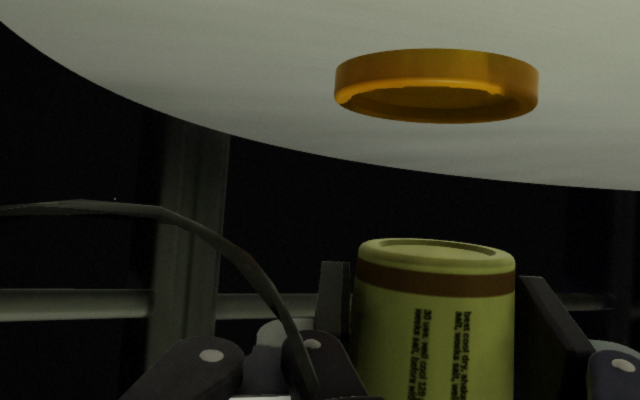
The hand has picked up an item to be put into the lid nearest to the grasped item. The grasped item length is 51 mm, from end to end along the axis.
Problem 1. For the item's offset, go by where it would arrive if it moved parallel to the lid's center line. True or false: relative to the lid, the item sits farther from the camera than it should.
False
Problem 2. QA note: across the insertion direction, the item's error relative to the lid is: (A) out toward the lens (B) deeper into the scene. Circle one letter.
A
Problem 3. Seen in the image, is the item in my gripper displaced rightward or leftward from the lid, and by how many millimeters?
Rightward, 2.8 mm
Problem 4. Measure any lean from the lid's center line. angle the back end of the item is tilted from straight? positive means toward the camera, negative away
-7°
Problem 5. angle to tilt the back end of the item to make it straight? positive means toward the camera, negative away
+7°
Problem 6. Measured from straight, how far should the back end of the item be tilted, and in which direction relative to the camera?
7°, toward the camera
